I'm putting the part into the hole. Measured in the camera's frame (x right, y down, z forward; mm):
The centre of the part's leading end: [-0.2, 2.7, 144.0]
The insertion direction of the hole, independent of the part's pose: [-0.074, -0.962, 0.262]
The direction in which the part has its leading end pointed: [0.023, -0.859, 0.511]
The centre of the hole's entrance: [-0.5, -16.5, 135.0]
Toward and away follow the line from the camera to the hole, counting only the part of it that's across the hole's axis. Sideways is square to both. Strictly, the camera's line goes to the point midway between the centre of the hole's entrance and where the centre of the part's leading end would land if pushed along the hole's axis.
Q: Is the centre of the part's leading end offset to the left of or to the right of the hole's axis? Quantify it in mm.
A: 1 mm left
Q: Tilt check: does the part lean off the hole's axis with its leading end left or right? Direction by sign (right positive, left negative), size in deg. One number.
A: 5.1
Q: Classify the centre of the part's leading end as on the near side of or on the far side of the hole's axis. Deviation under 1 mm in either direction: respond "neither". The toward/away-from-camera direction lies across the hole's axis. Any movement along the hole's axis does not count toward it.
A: Far side
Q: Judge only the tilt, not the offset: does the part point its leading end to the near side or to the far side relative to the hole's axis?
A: Far side
